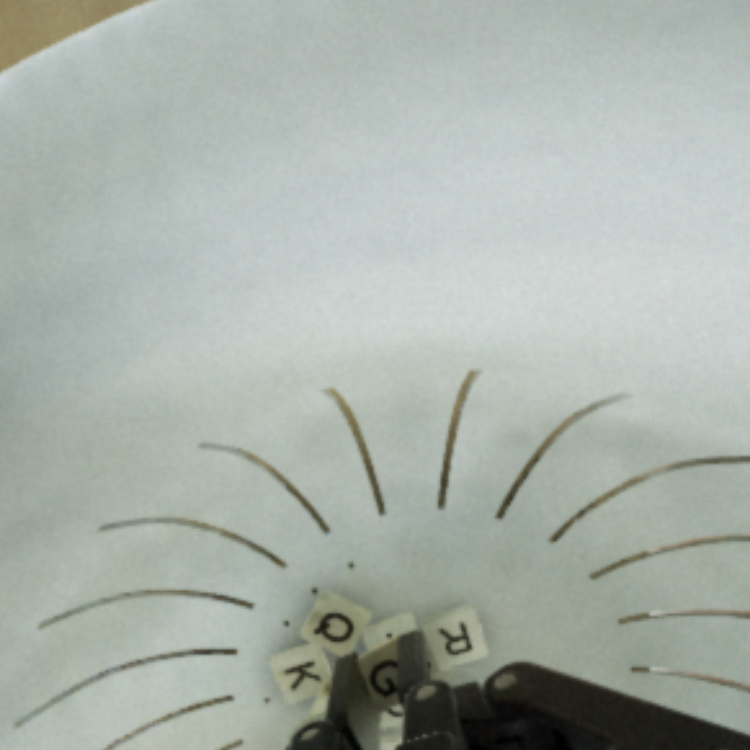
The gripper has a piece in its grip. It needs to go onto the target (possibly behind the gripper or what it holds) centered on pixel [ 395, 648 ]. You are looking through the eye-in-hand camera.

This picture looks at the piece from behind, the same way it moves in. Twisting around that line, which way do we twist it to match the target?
Clockwise.
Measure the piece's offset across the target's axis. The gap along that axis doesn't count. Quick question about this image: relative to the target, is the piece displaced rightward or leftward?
It's displaced leftward.
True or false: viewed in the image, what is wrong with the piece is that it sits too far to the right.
False
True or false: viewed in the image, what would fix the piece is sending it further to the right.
True
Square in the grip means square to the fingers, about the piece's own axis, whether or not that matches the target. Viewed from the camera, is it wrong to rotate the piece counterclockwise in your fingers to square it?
Yes
